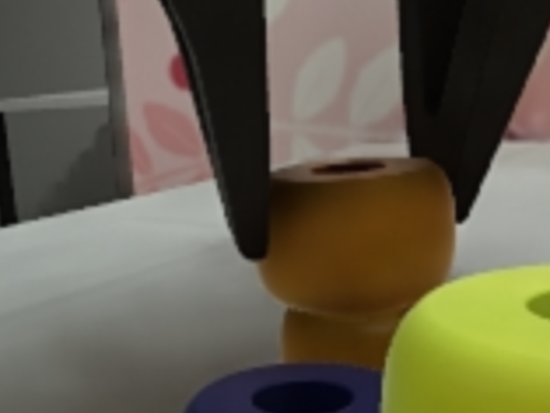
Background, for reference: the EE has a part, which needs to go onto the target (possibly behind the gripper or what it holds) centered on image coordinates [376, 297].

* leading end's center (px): (353, 292)
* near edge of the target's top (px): (378, 323)
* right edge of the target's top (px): (469, 295)
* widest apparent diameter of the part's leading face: 180 px
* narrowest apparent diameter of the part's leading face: 47 px
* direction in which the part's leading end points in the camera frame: [0.11, 0.97, 0.24]
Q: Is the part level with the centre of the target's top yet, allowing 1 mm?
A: yes
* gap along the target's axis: 0 mm
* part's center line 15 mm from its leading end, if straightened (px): (350, 191)
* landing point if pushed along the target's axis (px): (354, 293)
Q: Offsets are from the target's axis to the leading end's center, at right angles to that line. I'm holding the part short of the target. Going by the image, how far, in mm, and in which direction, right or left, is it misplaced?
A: 3 mm, left
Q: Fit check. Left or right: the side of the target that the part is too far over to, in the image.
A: Left
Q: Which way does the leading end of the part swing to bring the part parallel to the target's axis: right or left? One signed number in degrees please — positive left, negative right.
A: +1
